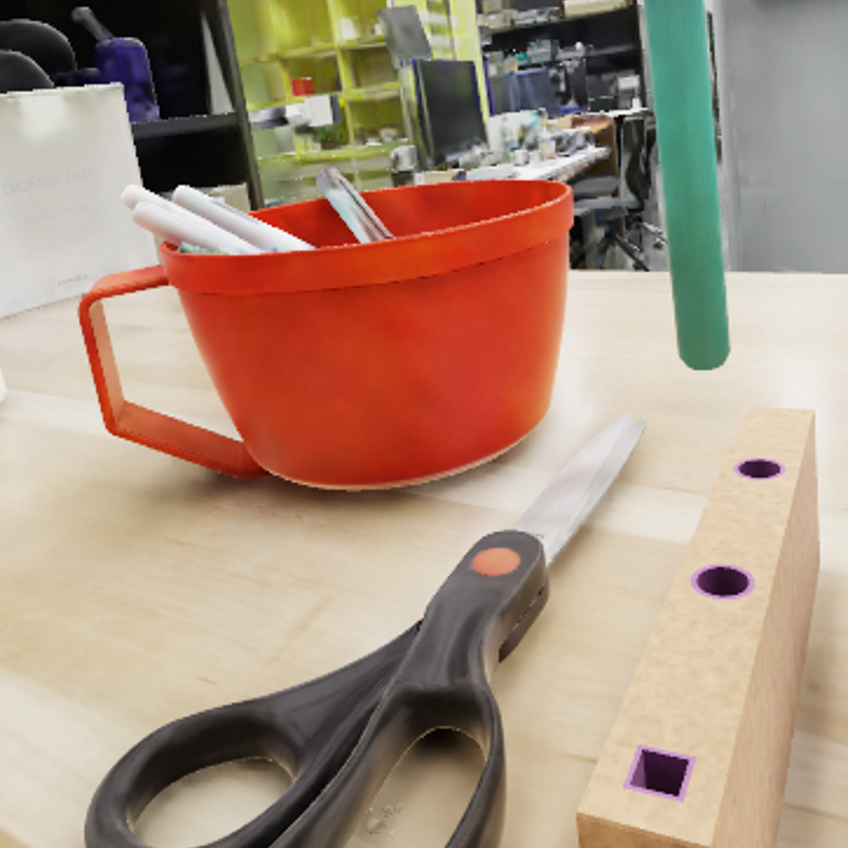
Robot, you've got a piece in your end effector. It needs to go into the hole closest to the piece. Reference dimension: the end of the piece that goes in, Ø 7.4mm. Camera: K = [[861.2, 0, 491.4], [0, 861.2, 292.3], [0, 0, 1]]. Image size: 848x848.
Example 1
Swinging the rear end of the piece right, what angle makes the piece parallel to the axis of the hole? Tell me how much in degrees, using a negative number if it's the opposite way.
+1

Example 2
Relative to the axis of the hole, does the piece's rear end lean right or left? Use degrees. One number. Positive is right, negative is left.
-1

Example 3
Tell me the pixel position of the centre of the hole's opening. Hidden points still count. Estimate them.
(722, 581)

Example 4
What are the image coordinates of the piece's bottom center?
(705, 362)

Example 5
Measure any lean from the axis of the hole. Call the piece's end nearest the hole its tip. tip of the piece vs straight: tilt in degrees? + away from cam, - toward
+4°

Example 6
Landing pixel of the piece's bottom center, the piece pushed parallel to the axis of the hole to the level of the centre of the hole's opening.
(720, 591)

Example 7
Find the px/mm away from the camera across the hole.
3.7

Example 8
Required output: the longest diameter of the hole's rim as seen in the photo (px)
53 px

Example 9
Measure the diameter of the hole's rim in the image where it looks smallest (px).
29 px

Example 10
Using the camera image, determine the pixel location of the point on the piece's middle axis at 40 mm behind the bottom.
(680, 79)

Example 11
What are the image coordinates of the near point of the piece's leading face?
(705, 373)

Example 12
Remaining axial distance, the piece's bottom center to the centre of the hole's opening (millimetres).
37.1 mm

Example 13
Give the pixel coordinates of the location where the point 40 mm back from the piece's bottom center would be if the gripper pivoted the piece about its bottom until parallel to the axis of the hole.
(685, 77)

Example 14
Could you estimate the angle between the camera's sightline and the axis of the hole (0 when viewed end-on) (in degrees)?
57°

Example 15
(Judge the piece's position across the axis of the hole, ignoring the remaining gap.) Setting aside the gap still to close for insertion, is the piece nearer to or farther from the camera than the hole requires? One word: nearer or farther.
nearer

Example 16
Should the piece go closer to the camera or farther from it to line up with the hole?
Farther

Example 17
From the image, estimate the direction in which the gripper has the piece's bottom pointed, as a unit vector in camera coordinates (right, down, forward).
[0.15, 0.95, 0.29]
